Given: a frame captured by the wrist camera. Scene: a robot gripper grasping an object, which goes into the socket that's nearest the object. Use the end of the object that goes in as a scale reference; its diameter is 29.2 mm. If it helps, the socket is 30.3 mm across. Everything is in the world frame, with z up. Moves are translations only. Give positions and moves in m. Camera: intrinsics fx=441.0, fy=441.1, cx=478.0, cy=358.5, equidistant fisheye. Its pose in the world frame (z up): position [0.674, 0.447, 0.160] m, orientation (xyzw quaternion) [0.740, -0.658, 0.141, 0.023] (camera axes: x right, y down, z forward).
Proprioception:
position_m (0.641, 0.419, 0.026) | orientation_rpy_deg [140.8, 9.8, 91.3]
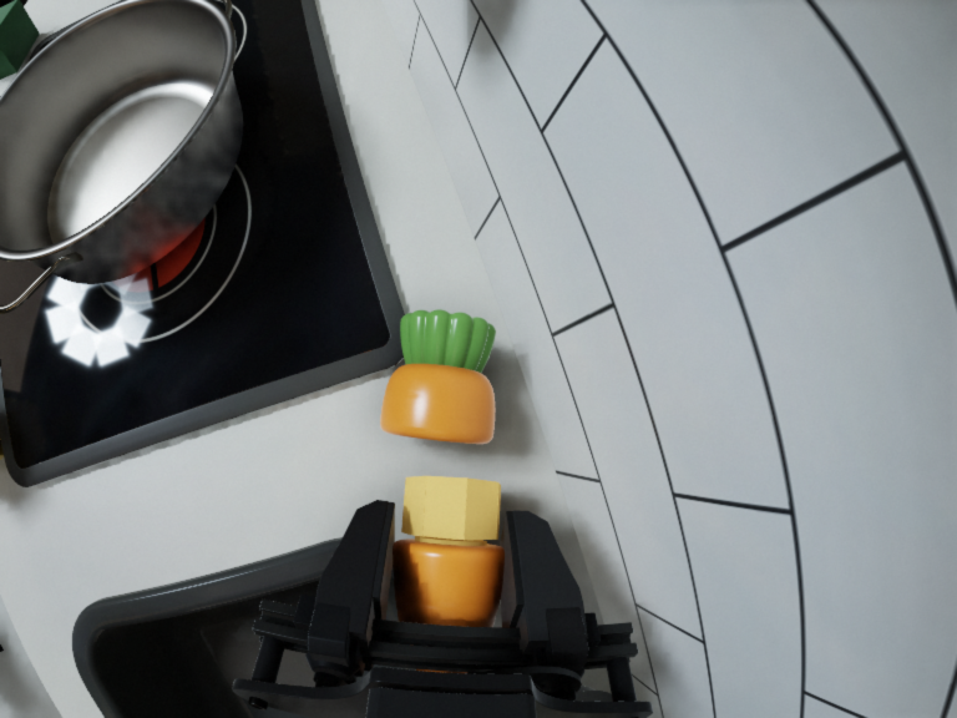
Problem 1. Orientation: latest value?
[140.8, 9.8, 91.3]

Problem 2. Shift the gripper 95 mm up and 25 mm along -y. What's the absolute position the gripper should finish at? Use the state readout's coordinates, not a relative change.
(0.641, 0.394, 0.121)
